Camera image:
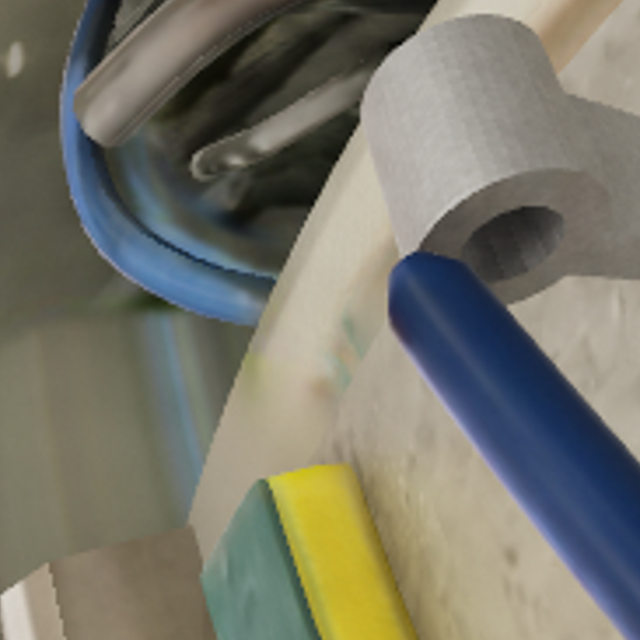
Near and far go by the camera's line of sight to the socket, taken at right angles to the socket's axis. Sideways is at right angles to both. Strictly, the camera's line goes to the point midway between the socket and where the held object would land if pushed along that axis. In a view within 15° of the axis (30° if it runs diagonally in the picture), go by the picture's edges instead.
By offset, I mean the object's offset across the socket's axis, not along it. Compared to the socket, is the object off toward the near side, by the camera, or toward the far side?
Toward the near side, 6.8 mm.

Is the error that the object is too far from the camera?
No

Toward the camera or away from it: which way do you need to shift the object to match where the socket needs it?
Away

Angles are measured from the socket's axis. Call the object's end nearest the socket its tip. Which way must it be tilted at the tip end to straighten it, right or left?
right

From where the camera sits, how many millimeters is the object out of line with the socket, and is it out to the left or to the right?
10.9 mm, to the left

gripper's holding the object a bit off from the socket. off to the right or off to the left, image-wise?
to the left
